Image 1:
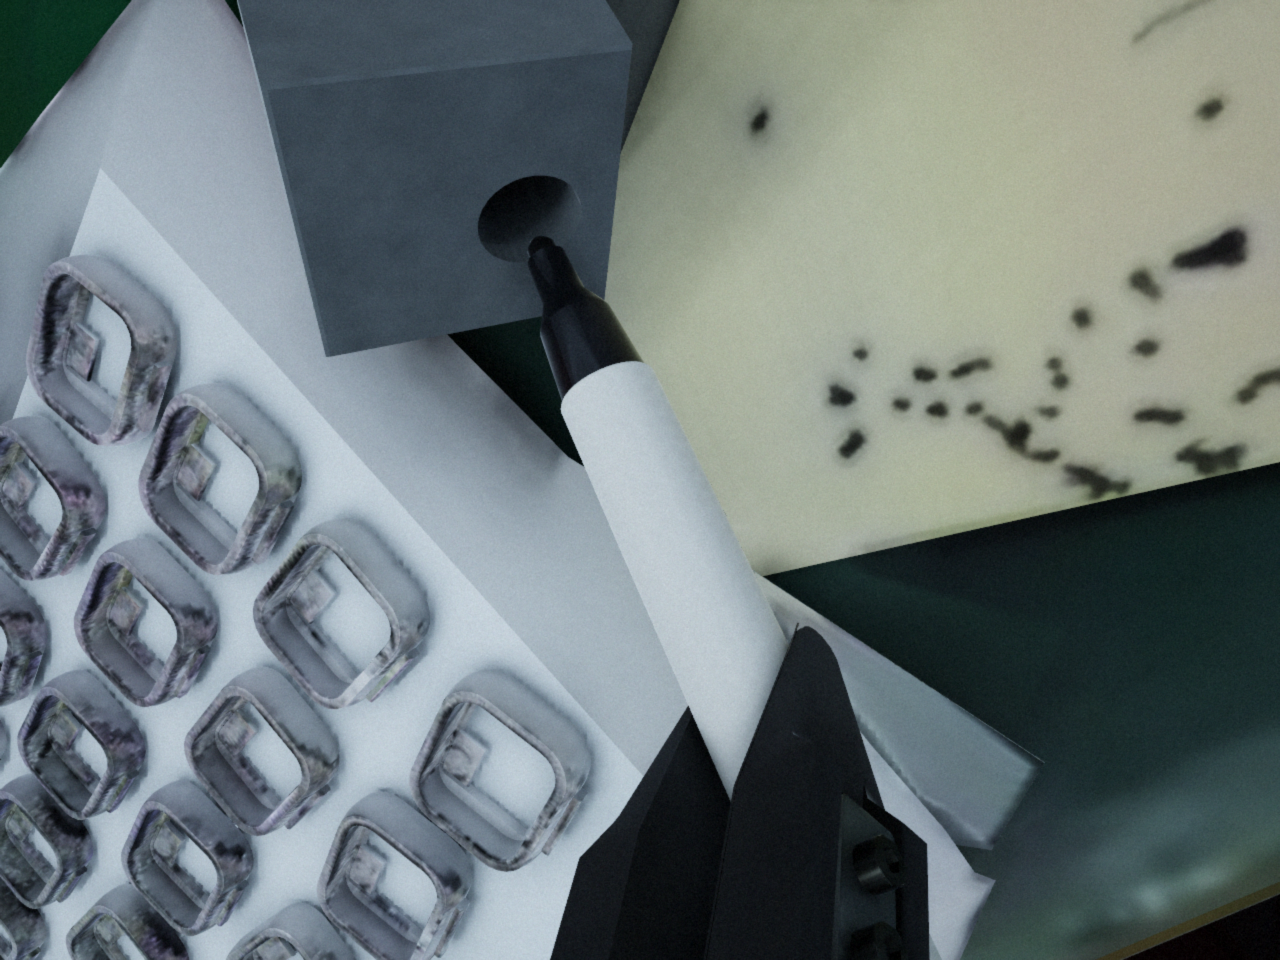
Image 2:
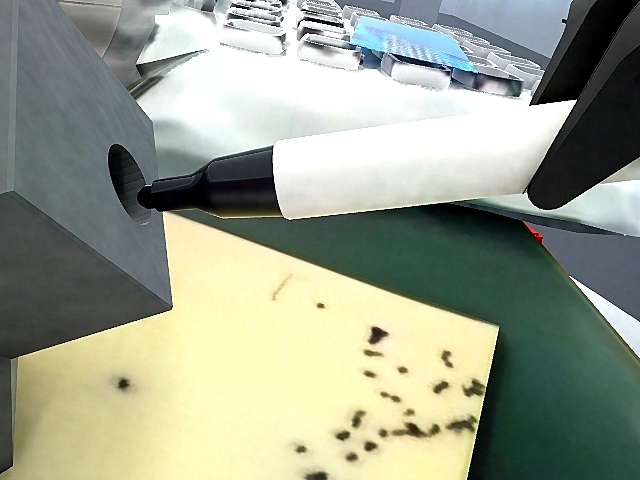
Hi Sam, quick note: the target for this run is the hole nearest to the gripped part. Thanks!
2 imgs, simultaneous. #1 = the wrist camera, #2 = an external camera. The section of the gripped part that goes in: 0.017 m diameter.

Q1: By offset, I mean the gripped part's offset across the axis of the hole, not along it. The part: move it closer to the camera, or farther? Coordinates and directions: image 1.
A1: Closer
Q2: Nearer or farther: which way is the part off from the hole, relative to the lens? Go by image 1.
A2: Farther
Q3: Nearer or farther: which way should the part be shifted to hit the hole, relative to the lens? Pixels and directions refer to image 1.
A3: Nearer
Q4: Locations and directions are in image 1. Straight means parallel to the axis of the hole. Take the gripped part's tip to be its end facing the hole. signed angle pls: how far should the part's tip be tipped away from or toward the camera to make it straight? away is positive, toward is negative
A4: +11°
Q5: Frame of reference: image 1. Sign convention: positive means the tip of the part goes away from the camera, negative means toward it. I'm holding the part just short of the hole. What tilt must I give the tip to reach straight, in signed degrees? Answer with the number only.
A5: 11
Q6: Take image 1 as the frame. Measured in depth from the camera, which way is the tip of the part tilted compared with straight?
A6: Toward the camera
